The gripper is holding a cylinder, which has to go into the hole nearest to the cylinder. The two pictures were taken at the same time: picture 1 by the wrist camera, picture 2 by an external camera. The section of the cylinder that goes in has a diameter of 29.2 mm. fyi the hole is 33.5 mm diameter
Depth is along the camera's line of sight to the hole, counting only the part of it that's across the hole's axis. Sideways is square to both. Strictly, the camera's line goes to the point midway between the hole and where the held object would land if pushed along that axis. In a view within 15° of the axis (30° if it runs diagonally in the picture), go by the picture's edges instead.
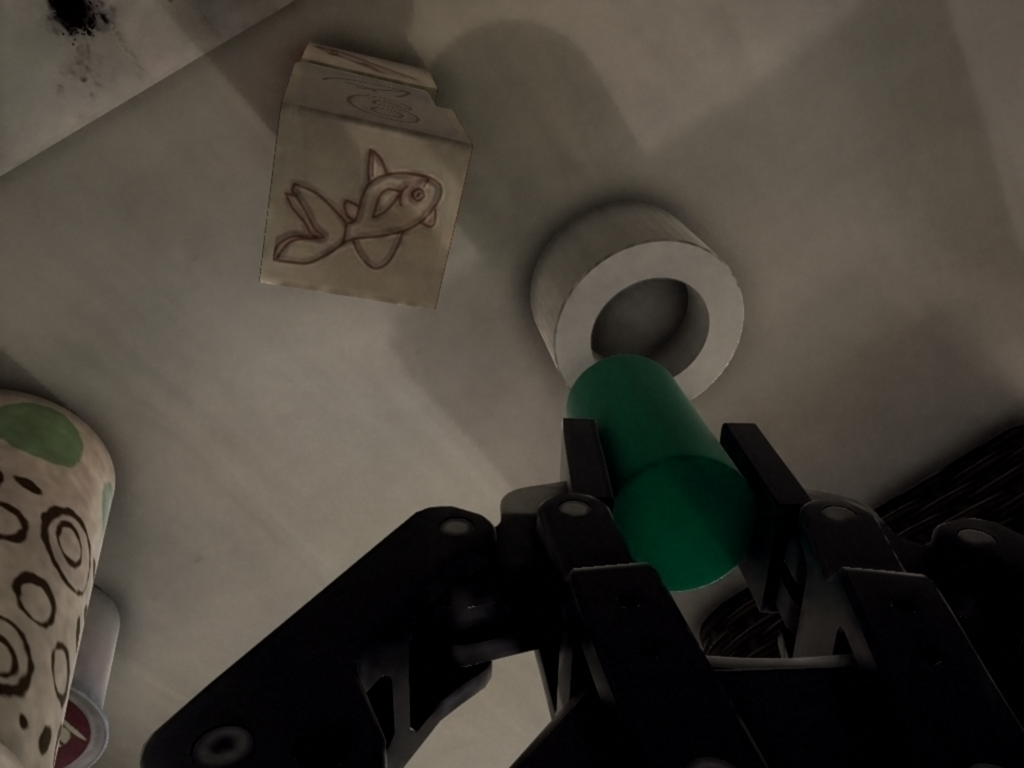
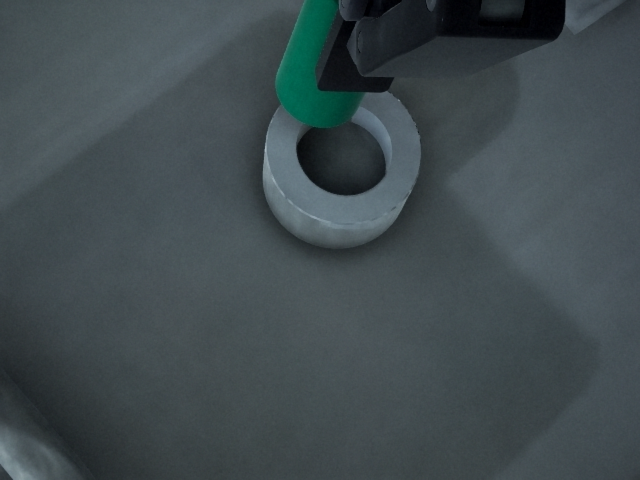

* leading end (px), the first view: (623, 407)
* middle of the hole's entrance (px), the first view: (650, 334)
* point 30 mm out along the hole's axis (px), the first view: (690, 389)
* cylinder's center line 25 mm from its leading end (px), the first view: (640, 448)
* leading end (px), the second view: (318, 89)
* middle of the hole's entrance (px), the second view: (344, 148)
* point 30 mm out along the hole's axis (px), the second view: (353, 116)
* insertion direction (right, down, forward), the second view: [-0.08, 0.26, 0.96]
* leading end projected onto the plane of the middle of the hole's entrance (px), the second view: (313, 114)
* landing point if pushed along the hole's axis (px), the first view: (600, 367)
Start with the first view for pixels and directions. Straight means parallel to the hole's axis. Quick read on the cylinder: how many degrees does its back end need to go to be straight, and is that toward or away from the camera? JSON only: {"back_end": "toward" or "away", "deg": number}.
{"back_end": "away", "deg": 12.6}
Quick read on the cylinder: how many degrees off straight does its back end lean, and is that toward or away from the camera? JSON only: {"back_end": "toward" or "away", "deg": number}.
{"back_end": "toward", "deg": 12.6}
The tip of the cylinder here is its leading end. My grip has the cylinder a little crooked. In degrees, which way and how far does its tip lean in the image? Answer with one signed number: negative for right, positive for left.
-1.7°
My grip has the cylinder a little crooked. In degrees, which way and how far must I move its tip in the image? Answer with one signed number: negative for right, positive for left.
1.7°
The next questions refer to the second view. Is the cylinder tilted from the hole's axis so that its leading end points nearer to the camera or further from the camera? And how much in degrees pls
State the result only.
11.2° nearer
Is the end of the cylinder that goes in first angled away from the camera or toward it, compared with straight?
toward
